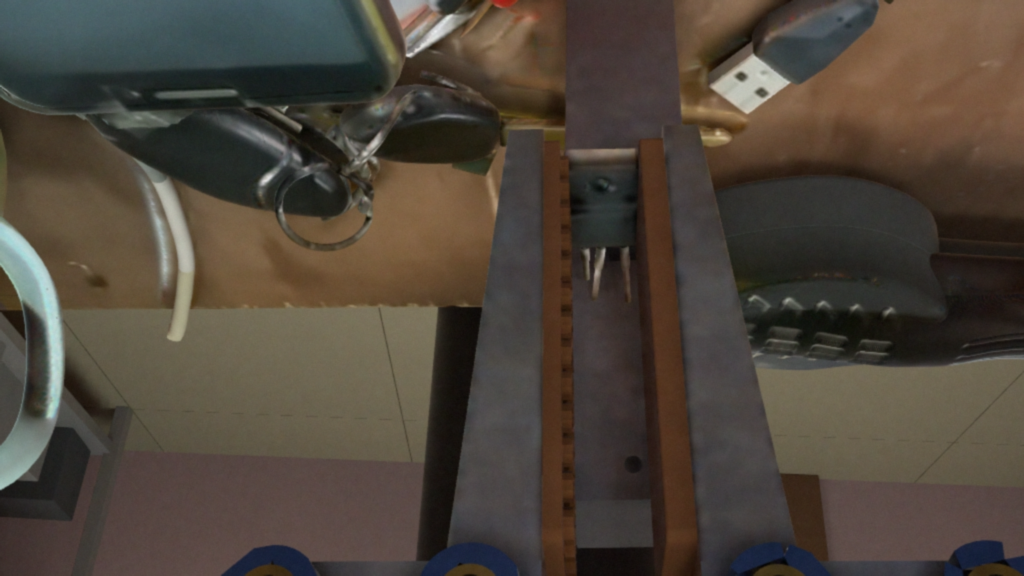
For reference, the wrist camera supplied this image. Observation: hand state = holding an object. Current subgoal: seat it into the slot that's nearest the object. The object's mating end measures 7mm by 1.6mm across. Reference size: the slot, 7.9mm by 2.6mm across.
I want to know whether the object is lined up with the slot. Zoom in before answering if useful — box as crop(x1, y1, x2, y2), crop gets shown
crop(500, 160, 780, 440)
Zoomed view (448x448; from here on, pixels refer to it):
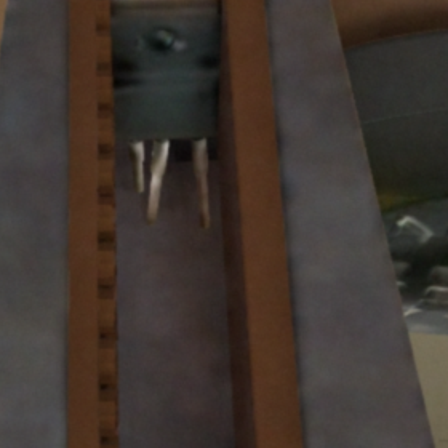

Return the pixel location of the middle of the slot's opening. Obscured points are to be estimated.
[204, 150]

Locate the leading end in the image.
[178, 225]

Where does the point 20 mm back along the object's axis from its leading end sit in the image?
[161, 92]

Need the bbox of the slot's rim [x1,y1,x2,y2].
[164, 137, 244, 162]

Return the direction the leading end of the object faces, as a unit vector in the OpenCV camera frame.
[0.15, 0.58, 0.80]

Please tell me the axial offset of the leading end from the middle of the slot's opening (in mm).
1.8

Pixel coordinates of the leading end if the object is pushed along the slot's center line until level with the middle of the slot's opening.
[180, 234]

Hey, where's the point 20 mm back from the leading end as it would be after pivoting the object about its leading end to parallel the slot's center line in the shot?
[157, 107]

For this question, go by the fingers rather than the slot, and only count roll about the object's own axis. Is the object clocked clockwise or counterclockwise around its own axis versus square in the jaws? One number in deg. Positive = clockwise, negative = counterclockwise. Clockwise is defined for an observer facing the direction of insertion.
3

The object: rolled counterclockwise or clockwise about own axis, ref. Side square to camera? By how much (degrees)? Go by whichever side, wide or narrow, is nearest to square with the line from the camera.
6° clockwise

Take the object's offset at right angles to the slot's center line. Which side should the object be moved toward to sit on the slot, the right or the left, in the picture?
right

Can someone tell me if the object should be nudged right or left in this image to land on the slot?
It should be nudged right.

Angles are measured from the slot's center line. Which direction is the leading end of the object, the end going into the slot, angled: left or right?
left

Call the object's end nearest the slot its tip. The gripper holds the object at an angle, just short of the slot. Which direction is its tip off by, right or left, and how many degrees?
Left, 2 degrees

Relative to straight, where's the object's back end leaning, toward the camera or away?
It's leaning away from the camera.

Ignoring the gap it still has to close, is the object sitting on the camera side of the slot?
Yes

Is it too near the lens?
Yes
